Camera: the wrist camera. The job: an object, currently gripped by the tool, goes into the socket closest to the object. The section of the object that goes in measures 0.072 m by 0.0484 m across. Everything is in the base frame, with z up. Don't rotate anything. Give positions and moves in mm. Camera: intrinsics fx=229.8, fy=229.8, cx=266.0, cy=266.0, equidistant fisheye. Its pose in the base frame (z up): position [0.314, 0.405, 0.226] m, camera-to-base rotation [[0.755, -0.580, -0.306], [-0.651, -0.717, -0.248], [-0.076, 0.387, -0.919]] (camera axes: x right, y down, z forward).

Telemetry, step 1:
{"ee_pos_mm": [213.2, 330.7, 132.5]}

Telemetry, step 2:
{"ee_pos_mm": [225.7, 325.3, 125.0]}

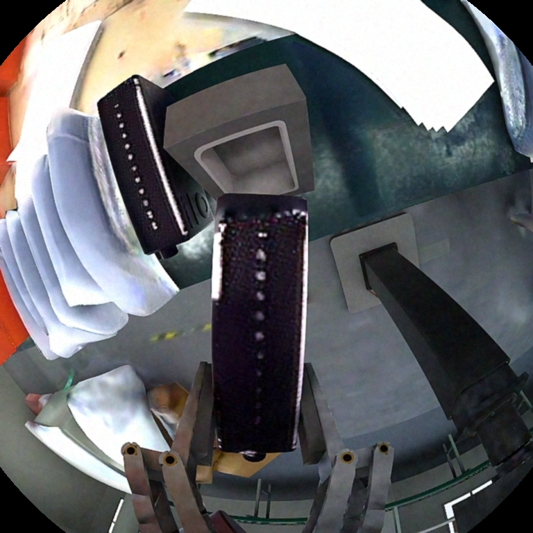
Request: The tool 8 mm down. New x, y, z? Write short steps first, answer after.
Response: Now at [225.7, 325.3, 125.0]
Move by [0.0, 0.0, -8.0]
x: 225.7 + 0.0 = 225.7
y: 325.3 + 0.0 = 325.3
z: 125.0 - 8.0 = 117.0
So: [225.7, 325.3, 117.0]

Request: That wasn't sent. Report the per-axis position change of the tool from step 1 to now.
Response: [12.5, -5.4, -7.5]

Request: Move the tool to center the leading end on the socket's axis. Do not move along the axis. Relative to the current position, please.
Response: [5.5, 2.8, 7.2]
